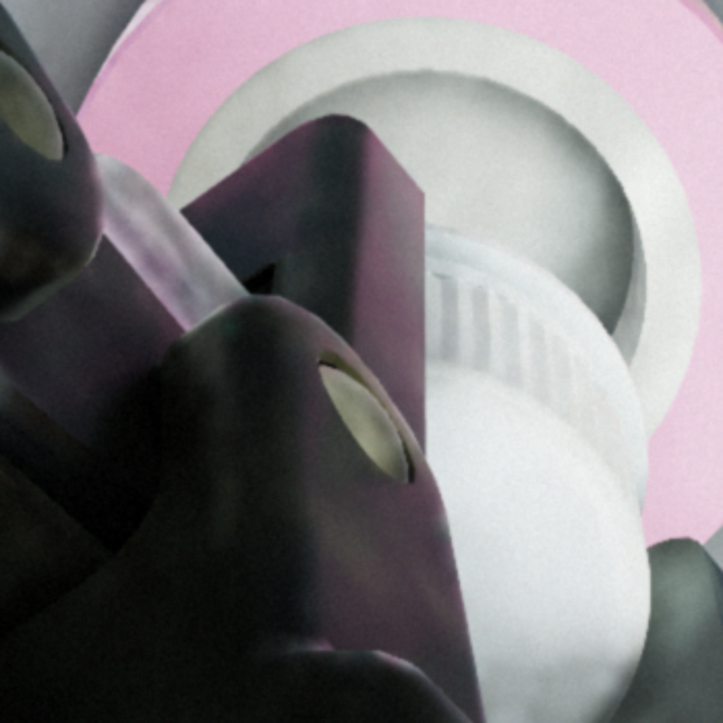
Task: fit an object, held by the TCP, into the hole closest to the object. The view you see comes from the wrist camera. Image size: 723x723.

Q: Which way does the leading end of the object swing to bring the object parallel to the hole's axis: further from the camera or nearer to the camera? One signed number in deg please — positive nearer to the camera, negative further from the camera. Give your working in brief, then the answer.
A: If it were straight, the object would be seen about 19° from end-on
It's seen about 27° from end-on
Its tail end leans 27 - 19 = 8° further from the camera, so its leading end points nearer to the camera
=> -8
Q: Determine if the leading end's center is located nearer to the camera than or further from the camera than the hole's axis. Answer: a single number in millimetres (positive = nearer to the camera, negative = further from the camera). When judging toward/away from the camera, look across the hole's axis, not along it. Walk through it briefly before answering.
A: Leading end at [390, 450], hole at [424, 284]
Gap along the axis ≈ 32.4 mm
Pushed straight in, it lands at [391, 286]
Its miss has a component of 2.2 px further from the camera
Scale that way ≈ 14.48 px/mm
Offset = 2.2 / 14.48 = 0.2 mm
=> -0.2
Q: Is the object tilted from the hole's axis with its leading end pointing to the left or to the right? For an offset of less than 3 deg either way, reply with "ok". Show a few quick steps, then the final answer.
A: Leading end at [390, 450]
10 mm back along its center line: [389, 539]
If it were straight, that would be at [390, 516]
The difference has a component of 1.9 px to the left
At about 19.63 px/mm, that's 1.9 / 19.63 = 0.1 mm
Its tail end leans asin(0.1 / 10) = 1° that way, so its leading end points to the right
=> ok
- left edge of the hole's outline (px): [205, 284]
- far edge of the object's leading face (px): [395, 672]
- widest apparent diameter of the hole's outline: 442 px
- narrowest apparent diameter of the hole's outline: 423 px
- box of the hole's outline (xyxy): [207, 70, 646, 494]
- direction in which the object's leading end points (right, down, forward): [0.11, -0.26, 0.96]
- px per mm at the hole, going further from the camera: 14.5
